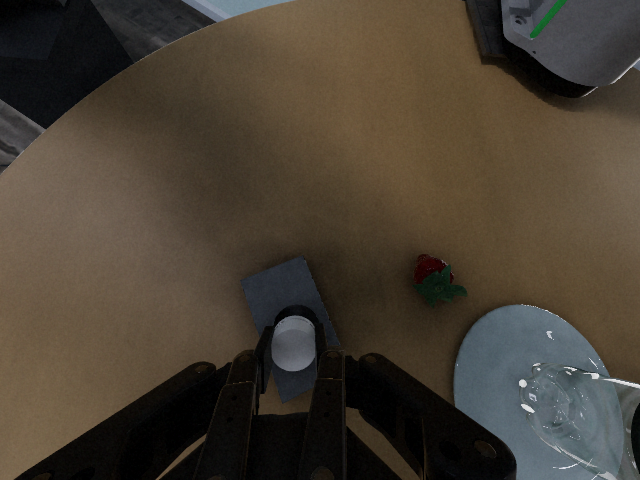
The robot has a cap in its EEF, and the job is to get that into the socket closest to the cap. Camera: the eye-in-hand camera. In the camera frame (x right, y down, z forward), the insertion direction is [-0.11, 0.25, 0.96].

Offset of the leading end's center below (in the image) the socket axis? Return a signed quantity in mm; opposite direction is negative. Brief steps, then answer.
Leading end at (295, 336), socket at (296, 329)
Gap along the axis ≈ 5.7 mm
Pushed straight in, it lands at (295, 334)
Its miss has a component of 4.9 px toward the bottom of the picture
Scale that way ≈ 1.44 px/mm
Offset = 4.9 / 1.44 = 3.4 mm
So: 3.4
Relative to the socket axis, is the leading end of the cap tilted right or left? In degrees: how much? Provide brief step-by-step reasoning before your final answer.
Leading end at (295, 336)
10 mm back along its center line: (294, 344)
If it were straight, that would be at (294, 338)
The difference has a component of 0.7 px left
At about 1.49 px/mm, that's 0.7 / 1.49 = 0.5 mm
Its tail end leans asin(0.5 / 10) = 3° that way, so its leading end points right
So: 3 deg right
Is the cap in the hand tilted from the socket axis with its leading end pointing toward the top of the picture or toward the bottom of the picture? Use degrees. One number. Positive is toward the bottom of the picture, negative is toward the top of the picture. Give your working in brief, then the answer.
Leading end at (295, 336)
10 mm back along its center line: (294, 344)
If it were straight, that would be at (294, 338)
The difference has a component of 5.7 px toward the bottom of the picture
At about 1.61 px/mm, that's 5.7 / 1.61 = 3.5 mm
Its tail end leans asin(3.5 / 10) = 20° that way, so its leading end points toward the top of the picture
So: -20
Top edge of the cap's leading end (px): (295, 315)
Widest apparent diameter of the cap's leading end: 44 px
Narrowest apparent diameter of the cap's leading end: 41 px
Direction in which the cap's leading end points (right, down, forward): [-0.05, -0.11, 0.99]
